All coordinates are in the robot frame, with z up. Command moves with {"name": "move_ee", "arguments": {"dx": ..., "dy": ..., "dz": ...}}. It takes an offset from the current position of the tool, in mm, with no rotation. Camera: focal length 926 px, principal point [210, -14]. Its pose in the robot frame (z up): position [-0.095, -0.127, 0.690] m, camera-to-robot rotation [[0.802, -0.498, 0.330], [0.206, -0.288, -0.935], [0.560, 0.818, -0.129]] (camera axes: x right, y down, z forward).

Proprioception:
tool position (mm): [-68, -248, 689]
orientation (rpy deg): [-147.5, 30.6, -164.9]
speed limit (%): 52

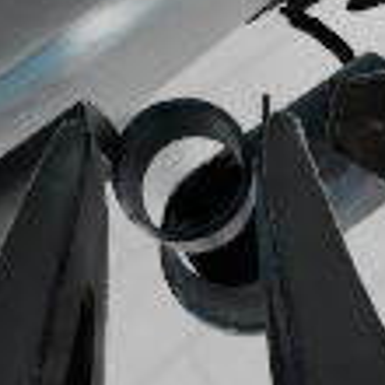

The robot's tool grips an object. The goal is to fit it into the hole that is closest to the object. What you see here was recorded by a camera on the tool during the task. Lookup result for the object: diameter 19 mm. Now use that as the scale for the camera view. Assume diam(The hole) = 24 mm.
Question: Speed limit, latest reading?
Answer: 52%
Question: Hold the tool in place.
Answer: {"name": "move_ee", "arguments": {"dx": 0, "dy": 0, "dz": 0}}
